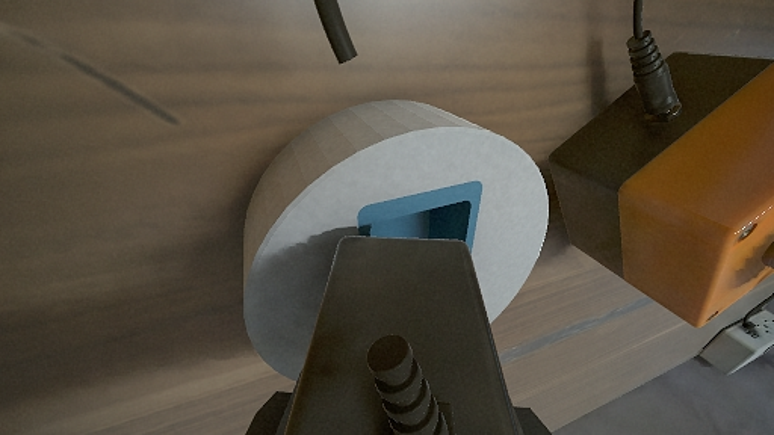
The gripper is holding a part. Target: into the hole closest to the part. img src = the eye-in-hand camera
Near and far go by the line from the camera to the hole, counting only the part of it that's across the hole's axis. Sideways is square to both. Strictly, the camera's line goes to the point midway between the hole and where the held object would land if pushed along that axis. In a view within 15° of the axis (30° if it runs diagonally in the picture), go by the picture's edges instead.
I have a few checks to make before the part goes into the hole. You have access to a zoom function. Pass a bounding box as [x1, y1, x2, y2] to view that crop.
[220, 75, 580, 435]
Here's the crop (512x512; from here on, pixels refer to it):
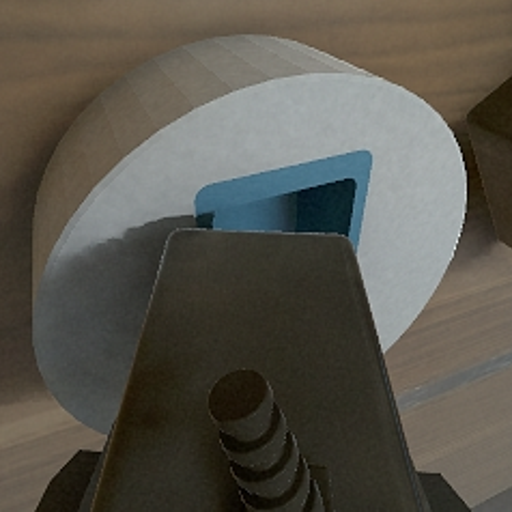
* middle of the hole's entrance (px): (283, 302)
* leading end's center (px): (254, 339)
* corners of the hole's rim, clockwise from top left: (211, 211), (358, 175), (330, 360), (225, 401)
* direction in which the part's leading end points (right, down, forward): [0.05, -0.57, 0.82]
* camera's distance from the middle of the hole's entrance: 9.8 cm
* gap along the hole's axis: 0.0092 m
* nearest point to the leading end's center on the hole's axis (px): (303, 332)
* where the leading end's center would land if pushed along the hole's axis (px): (237, 306)
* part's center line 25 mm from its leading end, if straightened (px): (322, 466)

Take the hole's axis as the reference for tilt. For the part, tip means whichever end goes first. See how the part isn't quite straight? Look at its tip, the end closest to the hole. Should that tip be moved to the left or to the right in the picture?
Left

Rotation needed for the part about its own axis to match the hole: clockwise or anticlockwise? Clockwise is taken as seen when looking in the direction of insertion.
anticlockwise

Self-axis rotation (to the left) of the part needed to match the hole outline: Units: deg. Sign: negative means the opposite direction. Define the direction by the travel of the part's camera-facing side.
2

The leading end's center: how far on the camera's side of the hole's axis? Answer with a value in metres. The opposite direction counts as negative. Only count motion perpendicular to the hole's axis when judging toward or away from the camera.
0.0072

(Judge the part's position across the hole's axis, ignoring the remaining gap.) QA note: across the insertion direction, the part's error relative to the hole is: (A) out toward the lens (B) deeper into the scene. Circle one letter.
A

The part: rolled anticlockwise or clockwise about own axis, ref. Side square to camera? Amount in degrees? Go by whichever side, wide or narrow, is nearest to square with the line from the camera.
clockwise, 1 degree
